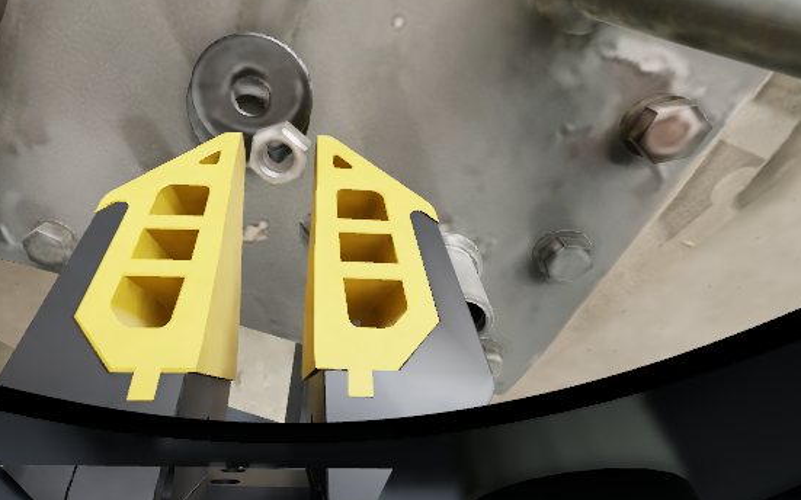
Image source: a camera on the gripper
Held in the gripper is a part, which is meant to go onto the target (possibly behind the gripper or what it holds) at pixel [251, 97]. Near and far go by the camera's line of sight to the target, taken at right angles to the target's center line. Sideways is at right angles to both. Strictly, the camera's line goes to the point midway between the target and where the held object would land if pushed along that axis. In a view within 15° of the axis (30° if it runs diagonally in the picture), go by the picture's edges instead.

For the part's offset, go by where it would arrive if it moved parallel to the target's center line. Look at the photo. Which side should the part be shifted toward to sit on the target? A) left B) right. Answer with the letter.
A
